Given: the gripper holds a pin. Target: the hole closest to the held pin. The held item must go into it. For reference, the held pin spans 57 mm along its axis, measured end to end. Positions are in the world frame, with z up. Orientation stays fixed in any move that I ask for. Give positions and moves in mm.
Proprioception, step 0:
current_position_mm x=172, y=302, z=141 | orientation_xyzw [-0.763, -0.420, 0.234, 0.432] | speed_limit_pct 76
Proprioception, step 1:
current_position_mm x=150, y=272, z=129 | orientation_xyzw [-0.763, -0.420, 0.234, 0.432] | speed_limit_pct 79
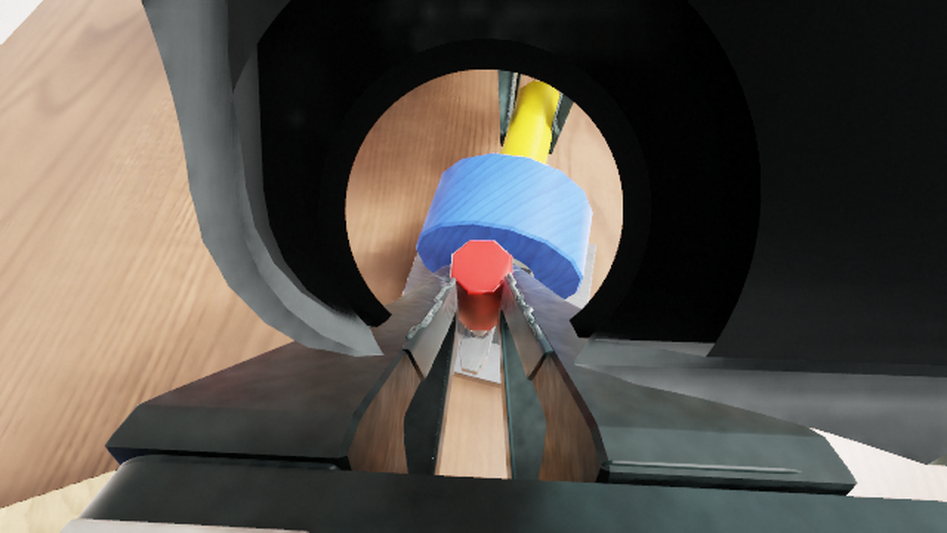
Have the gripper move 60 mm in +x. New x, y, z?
x=210, y=272, z=129
